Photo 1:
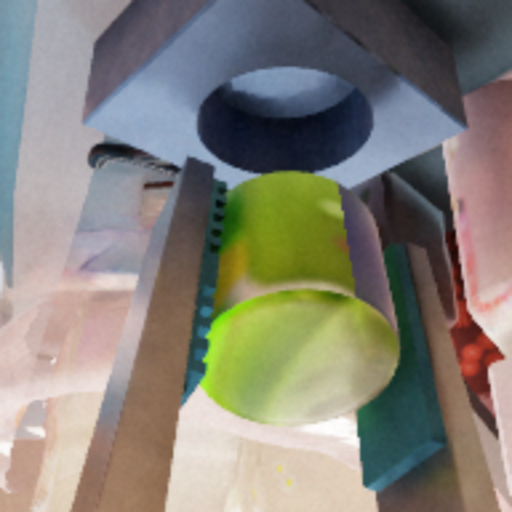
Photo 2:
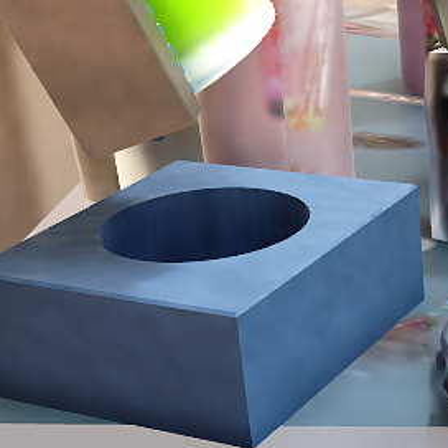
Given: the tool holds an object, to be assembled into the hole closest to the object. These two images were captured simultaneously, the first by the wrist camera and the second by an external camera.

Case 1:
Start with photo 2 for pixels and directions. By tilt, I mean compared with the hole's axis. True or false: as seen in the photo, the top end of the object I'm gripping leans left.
True

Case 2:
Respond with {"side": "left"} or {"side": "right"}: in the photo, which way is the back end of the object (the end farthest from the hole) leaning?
{"side": "left"}

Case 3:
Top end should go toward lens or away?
away

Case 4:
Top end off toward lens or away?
toward

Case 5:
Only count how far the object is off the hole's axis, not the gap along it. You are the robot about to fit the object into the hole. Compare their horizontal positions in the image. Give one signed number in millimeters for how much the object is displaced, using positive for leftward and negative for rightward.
-1.0 mm

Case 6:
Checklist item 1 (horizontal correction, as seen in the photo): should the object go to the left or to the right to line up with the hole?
Left

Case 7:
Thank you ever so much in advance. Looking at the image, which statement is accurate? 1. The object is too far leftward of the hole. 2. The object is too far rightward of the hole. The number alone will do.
2
